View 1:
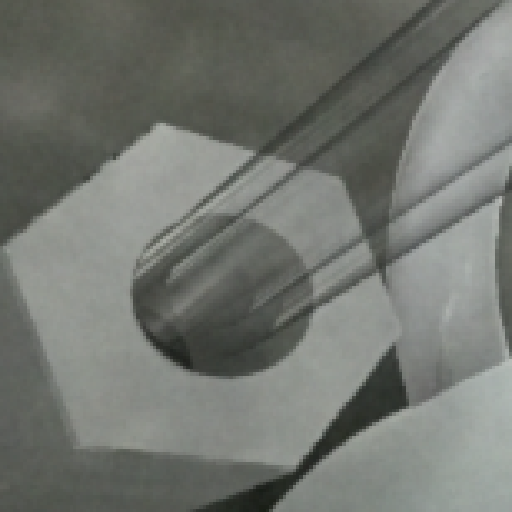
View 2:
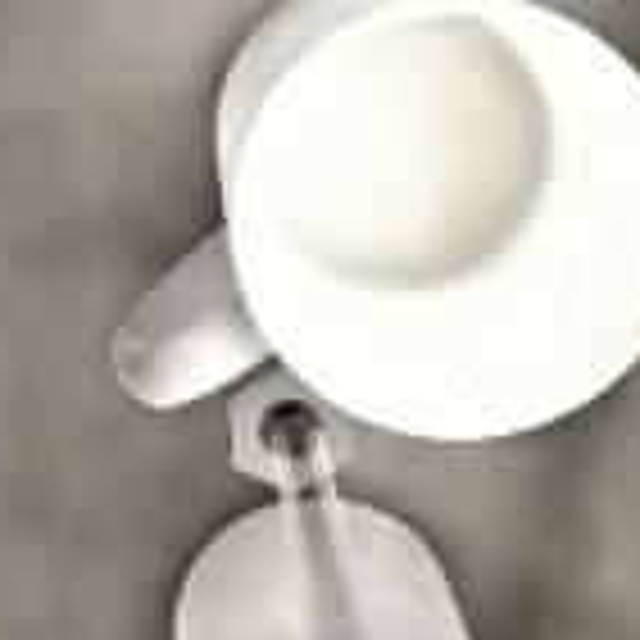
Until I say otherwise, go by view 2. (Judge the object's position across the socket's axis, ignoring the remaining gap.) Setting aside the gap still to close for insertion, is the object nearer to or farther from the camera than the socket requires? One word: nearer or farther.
farther
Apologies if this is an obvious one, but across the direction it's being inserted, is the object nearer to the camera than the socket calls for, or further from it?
further
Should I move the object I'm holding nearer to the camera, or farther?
I should move it nearer.
